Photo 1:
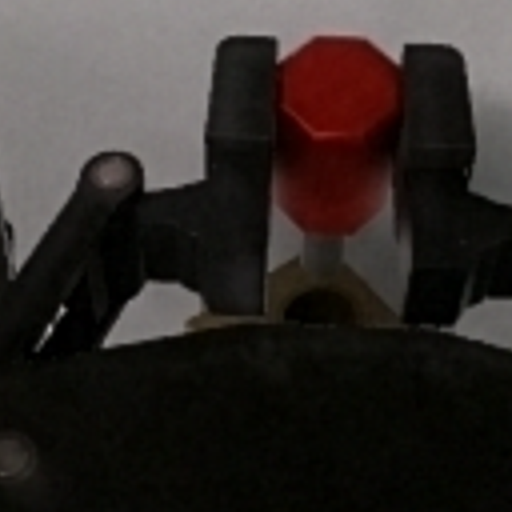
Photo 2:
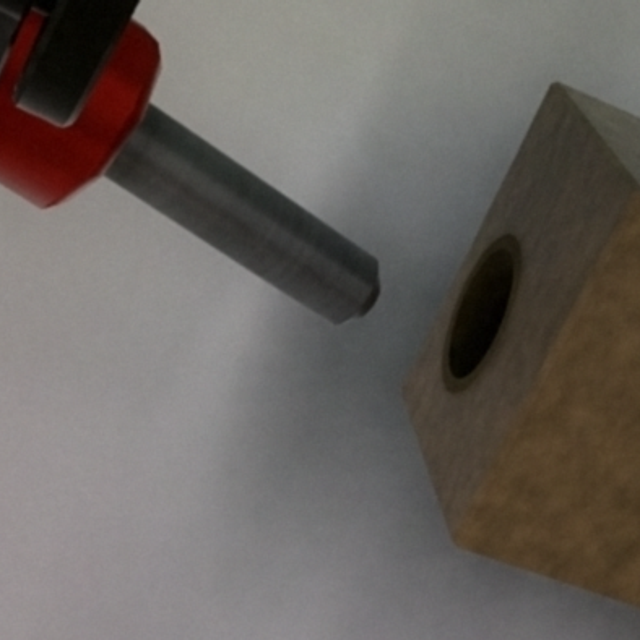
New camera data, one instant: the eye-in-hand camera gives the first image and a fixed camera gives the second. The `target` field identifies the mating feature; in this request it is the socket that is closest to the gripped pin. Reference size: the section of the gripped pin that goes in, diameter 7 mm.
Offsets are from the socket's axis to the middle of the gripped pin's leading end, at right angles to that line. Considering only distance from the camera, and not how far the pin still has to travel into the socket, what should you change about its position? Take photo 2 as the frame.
Move it closer to the camera
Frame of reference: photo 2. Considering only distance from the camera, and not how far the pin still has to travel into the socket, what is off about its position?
It is too far from the camera
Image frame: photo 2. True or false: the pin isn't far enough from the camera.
False
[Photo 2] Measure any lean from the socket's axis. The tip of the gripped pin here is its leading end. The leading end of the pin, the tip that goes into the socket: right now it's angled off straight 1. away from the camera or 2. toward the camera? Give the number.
1
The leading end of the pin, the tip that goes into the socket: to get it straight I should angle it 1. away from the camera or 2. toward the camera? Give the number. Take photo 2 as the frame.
2
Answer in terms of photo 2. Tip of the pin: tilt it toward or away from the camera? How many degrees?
Toward, 10°
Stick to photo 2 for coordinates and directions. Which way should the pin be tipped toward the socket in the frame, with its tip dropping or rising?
rising
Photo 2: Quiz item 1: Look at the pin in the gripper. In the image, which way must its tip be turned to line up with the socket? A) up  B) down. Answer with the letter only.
A
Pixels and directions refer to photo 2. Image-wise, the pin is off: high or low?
Low
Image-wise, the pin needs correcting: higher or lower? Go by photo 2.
Higher
